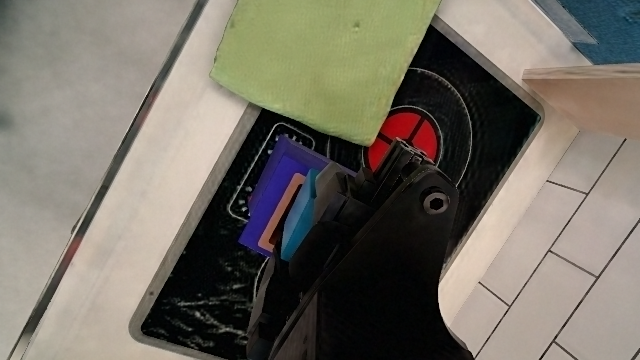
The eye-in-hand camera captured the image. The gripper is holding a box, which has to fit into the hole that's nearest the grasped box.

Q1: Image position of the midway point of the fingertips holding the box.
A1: (327, 217)

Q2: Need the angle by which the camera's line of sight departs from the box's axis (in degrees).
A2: 28°

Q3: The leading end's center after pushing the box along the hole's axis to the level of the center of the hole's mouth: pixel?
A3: (328, 204)

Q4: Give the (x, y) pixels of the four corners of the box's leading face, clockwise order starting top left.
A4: (310, 166), (372, 192), (343, 244), (284, 222)

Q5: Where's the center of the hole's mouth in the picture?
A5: (315, 229)

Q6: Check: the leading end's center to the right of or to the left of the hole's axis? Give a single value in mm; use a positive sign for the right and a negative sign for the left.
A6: 4.7

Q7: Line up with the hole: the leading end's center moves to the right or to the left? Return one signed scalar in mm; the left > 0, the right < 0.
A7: 4.7

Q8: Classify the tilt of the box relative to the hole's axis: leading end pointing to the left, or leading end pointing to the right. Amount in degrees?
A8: Left, 5°

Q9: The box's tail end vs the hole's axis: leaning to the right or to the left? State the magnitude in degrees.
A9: Right, 5°

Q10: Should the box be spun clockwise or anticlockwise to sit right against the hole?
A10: clockwise

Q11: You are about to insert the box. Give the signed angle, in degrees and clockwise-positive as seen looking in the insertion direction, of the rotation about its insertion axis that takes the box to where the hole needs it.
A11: +4°

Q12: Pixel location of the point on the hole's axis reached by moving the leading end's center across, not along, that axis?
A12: (314, 234)

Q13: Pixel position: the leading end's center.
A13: (327, 207)

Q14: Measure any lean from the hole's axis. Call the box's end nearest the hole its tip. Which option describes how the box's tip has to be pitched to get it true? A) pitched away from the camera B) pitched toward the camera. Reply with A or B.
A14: A

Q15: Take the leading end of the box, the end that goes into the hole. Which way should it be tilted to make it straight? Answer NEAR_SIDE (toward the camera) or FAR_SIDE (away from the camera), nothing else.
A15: FAR_SIDE

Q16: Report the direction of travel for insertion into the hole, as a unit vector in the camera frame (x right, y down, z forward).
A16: [0.04, -0.26, 0.96]

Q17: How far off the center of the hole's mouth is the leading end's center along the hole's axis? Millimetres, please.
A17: 4.9 mm

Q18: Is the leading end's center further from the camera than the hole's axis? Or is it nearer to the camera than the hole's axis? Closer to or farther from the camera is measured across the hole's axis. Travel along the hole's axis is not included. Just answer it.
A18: Nearer

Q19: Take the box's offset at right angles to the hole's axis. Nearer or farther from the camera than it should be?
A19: nearer

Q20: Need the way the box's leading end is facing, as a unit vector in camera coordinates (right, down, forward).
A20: [-0.03, -0.40, 0.92]
